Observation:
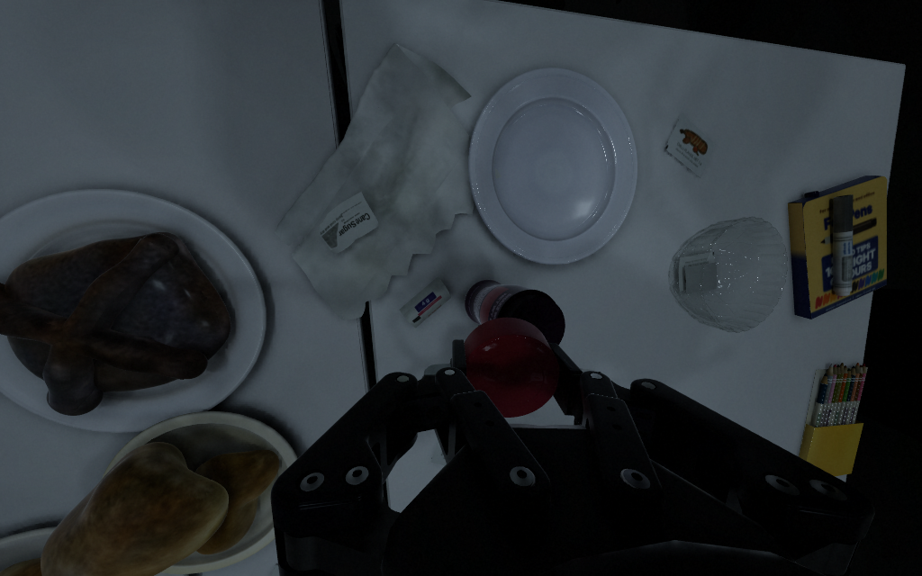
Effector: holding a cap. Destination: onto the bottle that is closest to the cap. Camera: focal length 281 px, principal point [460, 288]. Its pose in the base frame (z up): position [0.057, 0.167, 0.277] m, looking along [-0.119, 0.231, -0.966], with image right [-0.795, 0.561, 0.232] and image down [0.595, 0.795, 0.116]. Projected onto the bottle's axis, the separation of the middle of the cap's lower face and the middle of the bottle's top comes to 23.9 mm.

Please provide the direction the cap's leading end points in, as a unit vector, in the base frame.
[-0.31, -0.04, -0.95]

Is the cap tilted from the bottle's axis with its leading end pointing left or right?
right

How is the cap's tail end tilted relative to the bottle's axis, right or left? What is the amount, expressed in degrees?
left, 13 degrees

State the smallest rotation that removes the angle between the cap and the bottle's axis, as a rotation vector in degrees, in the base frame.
[2, -18, 0]

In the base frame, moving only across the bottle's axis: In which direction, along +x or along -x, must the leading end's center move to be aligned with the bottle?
-x

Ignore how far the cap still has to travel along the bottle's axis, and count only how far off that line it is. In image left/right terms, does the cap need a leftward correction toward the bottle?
No

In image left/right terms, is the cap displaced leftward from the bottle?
Yes

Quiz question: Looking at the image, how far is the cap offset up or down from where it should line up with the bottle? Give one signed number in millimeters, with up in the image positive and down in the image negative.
-8.2 mm

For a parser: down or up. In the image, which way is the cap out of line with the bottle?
down

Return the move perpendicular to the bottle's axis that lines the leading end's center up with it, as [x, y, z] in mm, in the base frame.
[-31.5, 12.2, 0.0]

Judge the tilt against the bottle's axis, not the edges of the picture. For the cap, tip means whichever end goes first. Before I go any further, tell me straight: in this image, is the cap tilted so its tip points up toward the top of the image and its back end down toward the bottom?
Yes
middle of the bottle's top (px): [537, 328]
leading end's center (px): [504, 357]
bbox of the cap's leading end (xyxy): [461, 317, 548, 393]
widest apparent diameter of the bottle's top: 63 px
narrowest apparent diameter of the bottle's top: 56 px
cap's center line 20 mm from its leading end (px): [510, 379]
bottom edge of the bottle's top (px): [536, 359]
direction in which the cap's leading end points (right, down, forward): [0.00, -0.32, 0.95]
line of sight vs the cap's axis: 34 degrees
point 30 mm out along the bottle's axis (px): [563, 341]
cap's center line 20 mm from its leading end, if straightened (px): [520, 371]
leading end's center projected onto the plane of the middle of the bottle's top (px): [490, 343]
